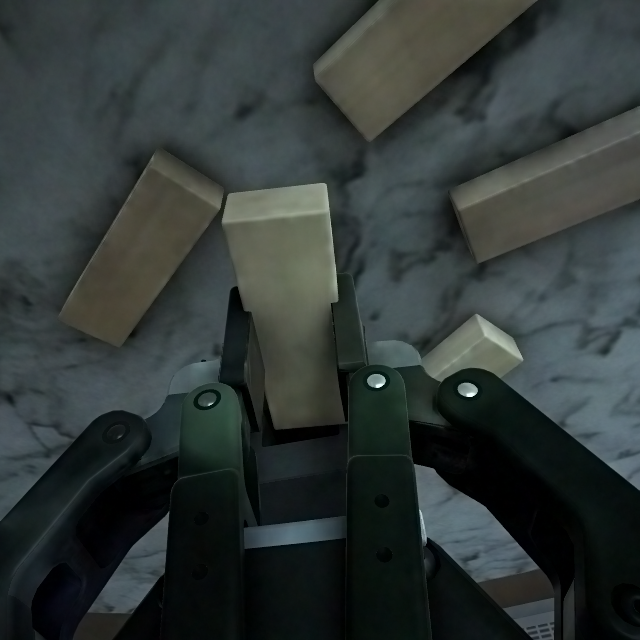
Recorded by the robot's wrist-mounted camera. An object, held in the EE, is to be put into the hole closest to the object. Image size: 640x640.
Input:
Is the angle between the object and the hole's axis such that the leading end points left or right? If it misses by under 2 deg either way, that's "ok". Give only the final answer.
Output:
Left
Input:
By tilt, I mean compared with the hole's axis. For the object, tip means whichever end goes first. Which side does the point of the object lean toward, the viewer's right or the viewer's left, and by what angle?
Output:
The viewer's left, 6°
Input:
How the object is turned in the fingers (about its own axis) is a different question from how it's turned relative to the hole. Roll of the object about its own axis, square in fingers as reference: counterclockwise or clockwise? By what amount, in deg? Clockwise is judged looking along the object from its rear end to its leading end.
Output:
Clockwise, 1 deg
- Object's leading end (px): (312, 410)
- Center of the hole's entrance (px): (300, 421)
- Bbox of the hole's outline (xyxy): [261, 397, 339, 447]
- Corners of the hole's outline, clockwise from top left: (263, 410), (336, 397), (339, 434), (261, 447)
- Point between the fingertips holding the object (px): (295, 305)
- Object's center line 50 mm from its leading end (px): (290, 287)
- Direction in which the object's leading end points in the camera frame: [0.11, 0.76, 0.64]
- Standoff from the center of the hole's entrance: 4.1 mm
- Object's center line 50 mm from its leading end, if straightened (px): (272, 291)
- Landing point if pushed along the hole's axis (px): (315, 417)
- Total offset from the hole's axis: 5.3 mm
